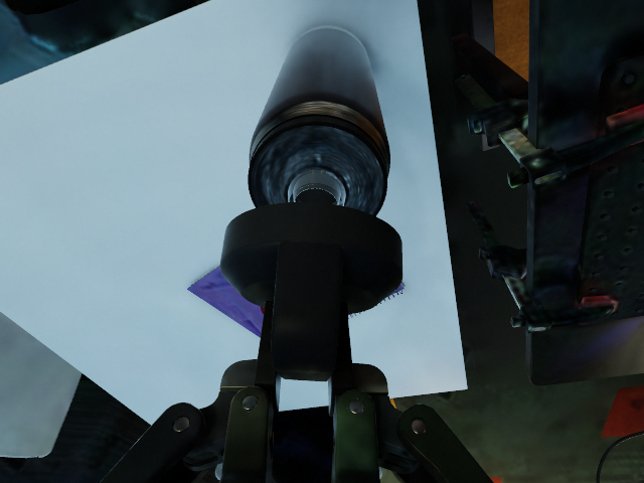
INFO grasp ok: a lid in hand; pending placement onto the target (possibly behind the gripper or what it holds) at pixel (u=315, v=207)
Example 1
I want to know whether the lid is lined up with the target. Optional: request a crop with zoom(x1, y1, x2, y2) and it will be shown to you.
zoom(150, 133, 500, 483)
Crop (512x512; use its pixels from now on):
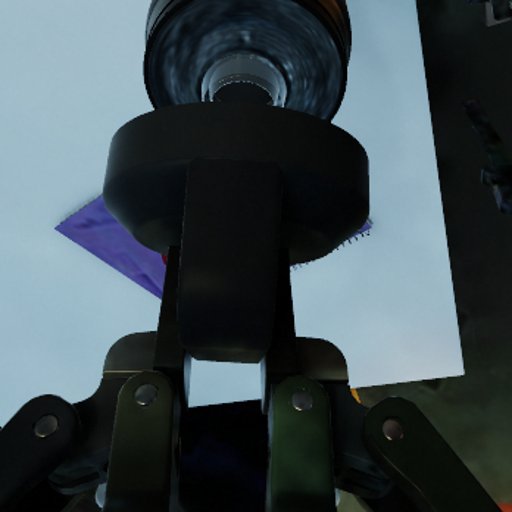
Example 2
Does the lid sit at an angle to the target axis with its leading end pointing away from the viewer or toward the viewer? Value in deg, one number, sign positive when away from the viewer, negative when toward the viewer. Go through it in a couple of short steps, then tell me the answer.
If it were straight, the lid would be seen about 41° from end-on
It's seen about 66° from end-on
Its back end leans 66 - 41 = 25° away from the viewer, so its leading end points toward the viewer
Final answer: -25
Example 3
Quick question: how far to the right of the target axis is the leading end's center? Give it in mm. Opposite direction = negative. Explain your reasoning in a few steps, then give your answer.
Leading end at (239, 165), target at (242, 109)
Gap along the axis ≈ 34.2 mm
Pushed straight on, it lands at (244, 101)
Its miss has a component of 1.5 px to the right
Scale that way ≈ 2.87 px/mm
Offset = 1.5 / 2.87 = 0.5 mm
Final answer: 0.5
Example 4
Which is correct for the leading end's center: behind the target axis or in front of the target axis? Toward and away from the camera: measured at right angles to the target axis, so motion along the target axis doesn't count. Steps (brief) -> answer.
Leading end at (239, 165), target at (242, 109)
Gap along the axis ≈ 34.2 mm
Pushed straight on, it lands at (244, 101)
Its miss has a component of 8.7 px toward the viewer
Scale that way ≈ 2.38 px/mm
Offset = 8.7 / 2.38 = 3.7 mm
Final answer: In front
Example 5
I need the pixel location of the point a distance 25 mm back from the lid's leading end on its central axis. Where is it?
(233, 247)
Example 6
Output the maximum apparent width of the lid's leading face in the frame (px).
258
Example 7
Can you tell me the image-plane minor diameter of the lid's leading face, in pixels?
106
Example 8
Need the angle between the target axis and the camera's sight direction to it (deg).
35
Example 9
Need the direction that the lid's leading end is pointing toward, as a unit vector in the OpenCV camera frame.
[0.05, -0.91, 0.41]
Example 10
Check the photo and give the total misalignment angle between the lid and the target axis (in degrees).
26
